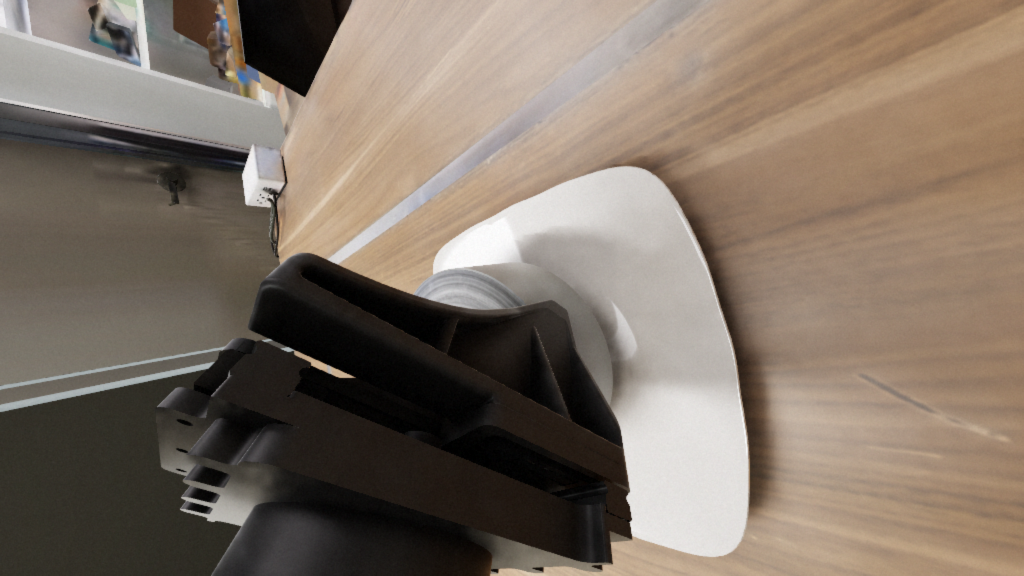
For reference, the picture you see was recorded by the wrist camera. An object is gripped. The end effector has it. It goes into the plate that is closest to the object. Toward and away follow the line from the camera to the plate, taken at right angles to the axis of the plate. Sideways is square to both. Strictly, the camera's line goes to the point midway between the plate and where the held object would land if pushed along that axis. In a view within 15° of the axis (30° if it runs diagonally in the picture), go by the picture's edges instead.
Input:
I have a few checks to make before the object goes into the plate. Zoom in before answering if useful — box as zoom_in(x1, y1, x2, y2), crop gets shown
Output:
zoom_in(330, 20, 850, 540)
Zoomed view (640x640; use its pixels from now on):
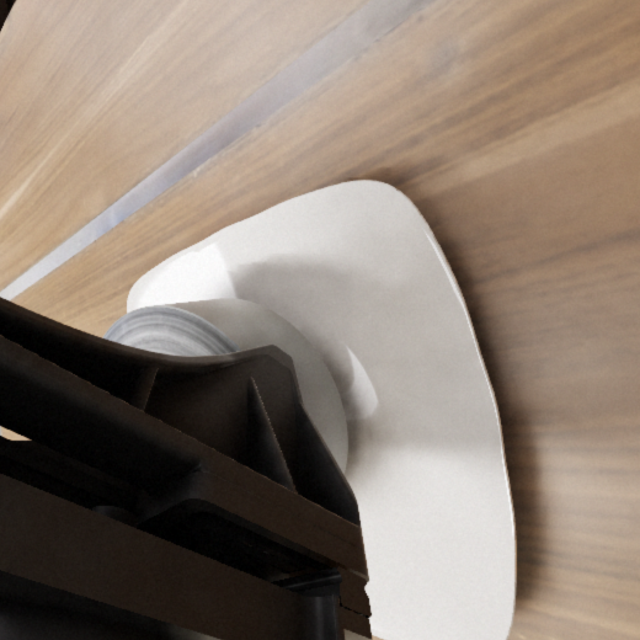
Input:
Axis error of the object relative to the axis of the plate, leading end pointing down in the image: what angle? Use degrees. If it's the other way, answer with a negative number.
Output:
-3
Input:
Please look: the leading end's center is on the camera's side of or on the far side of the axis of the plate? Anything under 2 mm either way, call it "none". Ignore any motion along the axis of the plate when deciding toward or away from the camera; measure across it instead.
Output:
Far side
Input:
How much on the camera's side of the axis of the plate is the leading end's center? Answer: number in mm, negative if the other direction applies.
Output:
-17.5
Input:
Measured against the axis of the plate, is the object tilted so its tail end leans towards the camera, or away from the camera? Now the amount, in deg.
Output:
Towards, 2 degrees
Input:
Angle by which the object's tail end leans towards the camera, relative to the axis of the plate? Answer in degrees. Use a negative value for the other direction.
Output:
2
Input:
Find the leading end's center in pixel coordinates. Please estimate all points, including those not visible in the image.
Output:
[232, 415]
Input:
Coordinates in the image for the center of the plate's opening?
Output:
[262, 414]
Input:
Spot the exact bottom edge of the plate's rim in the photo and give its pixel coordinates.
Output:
[348, 614]
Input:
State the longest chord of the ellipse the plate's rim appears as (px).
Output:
407 px
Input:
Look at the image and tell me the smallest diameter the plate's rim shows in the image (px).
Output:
315 px
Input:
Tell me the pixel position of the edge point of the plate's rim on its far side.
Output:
[160, 456]
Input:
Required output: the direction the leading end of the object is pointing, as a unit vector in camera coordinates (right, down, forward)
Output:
[0.61, -0.13, 0.78]
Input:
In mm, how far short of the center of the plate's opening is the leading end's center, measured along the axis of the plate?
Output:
4.8 mm
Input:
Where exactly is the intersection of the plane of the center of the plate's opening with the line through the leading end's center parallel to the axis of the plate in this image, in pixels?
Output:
[237, 413]
